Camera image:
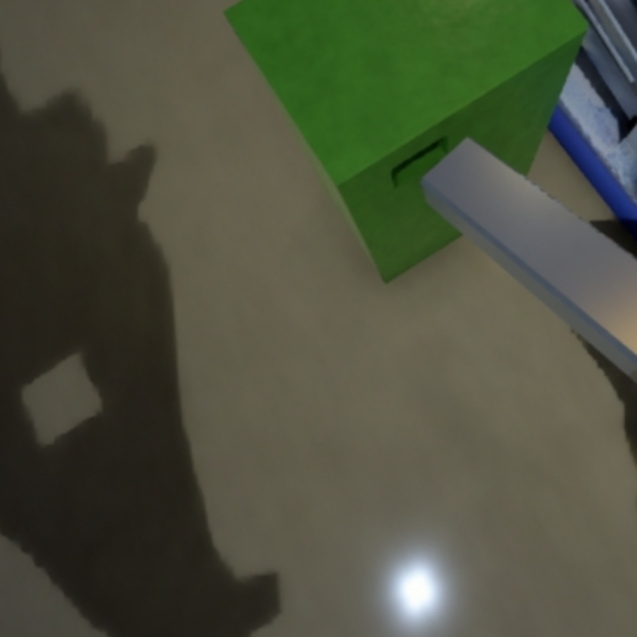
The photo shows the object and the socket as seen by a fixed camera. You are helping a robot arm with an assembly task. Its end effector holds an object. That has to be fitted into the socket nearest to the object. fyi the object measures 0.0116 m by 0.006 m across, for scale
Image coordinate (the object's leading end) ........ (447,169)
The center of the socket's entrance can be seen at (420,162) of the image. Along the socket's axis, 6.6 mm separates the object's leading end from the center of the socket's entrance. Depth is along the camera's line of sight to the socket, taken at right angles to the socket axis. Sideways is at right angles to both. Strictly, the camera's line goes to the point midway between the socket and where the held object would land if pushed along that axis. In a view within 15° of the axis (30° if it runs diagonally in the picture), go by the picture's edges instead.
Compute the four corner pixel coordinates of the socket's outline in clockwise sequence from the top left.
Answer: (390,170), (447,133), (447,155), (394,189)
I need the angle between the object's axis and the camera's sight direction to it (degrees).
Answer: 56
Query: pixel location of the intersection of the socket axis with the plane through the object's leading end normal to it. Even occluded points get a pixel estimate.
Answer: (438,190)
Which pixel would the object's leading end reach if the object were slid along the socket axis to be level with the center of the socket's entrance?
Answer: (427,140)
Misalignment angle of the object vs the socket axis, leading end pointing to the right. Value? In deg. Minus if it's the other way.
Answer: -14
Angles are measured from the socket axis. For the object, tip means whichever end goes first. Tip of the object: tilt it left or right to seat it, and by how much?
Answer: Right by 14°
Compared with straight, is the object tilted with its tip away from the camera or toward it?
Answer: It's tilted with its tip away from the camera.
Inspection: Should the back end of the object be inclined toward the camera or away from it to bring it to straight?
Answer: The back end should be inclined 11° away from the camera.
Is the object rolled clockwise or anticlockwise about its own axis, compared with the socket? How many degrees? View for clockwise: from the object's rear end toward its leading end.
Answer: 1° anticlockwise
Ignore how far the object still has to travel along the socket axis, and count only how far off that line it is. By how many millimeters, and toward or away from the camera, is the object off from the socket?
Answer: 4.4 mm toward the camera.
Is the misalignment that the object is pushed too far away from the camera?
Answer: No
